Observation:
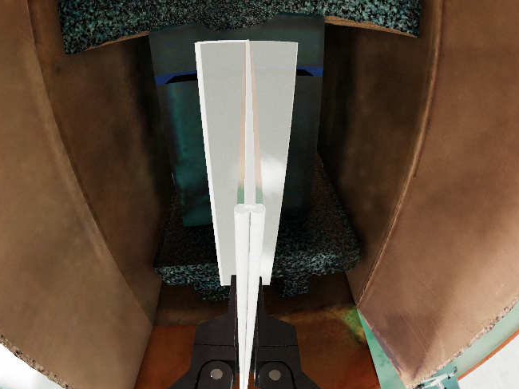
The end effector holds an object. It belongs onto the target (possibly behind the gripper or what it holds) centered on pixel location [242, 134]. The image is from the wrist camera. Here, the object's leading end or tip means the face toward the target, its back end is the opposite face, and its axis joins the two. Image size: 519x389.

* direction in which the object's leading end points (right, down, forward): [0.01, -0.76, 0.66]
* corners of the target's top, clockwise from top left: [146, 25], [325, 17], [307, 221], [183, 226]
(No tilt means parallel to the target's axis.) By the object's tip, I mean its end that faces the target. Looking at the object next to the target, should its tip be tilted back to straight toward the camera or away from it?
Its tip should be tilted back away from the camera.
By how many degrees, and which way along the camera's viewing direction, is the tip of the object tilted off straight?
7° toward the camera
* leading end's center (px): [246, 204]
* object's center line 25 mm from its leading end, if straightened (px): [247, 230]
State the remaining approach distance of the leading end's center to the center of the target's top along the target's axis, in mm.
Unclear at this size: probably 92 to 121 mm. A closer look would settle it.
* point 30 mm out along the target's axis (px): [242, 146]
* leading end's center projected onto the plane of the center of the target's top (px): [242, 134]
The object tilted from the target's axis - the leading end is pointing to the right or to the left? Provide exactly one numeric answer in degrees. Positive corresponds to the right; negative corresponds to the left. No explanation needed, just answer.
1
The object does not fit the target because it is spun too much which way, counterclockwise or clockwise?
clockwise
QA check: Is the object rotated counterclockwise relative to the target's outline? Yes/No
No
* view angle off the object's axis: 44°
